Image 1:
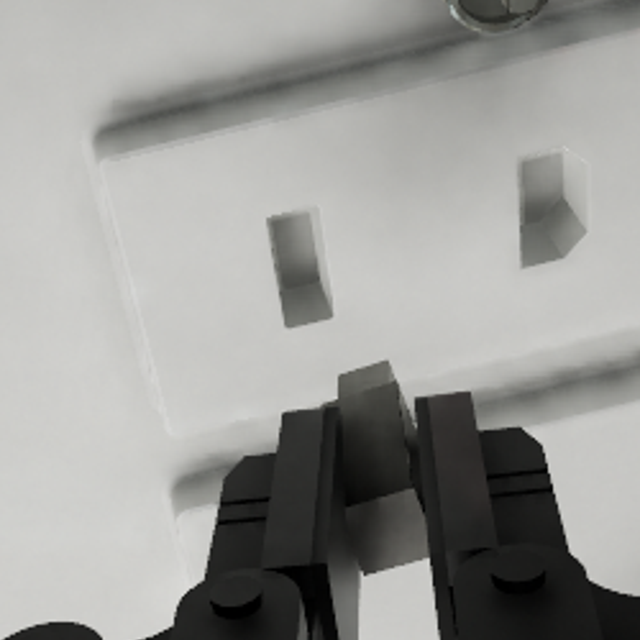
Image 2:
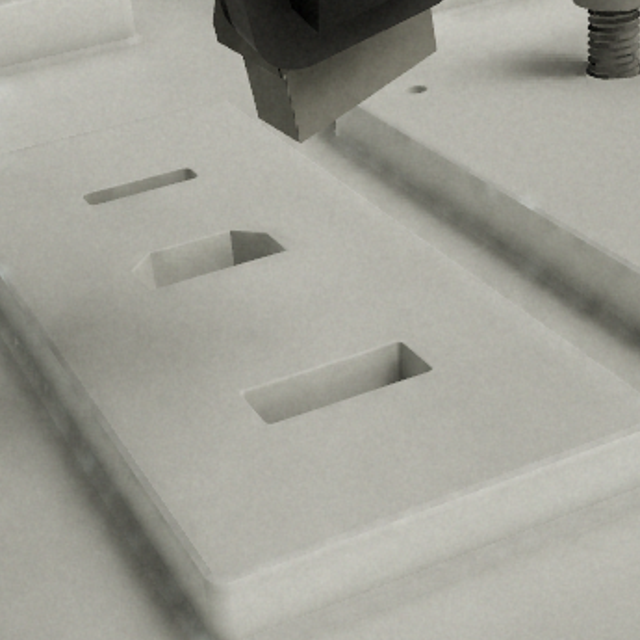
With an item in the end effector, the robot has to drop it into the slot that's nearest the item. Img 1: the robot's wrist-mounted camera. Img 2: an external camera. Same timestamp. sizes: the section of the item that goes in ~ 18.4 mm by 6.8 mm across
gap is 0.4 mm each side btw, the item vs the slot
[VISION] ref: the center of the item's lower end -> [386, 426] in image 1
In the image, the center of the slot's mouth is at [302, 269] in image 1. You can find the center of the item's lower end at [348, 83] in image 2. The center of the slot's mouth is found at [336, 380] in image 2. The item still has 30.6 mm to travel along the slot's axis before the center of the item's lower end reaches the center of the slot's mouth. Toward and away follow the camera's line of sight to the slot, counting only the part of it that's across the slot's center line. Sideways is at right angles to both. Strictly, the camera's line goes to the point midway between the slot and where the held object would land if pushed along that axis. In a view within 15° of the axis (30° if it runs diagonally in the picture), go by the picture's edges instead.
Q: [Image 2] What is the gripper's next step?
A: Swing the item's tail end 6 degrees to the right and 17 degrees further from the camera, pivoting on its leading end. Twist it 12 degrees clockwise, as seen from its tail end. Shift the item 0.40 cm to the left and 0.63 cm nearer to the camera. Then slide it straight in.
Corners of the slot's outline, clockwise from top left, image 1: [266, 218], [319, 205], [335, 318], [285, 329]
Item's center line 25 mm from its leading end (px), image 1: [388, 530]
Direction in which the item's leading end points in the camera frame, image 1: [0.10, -0.52, 0.85]
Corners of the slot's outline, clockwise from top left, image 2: [239, 391], [399, 339], [433, 368], [267, 424]
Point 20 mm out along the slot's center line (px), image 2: [320, 209]
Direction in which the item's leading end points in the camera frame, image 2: [0.20, 0.70, 0.68]
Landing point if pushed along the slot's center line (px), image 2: [370, 347]
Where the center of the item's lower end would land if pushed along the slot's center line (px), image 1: [334, 298]
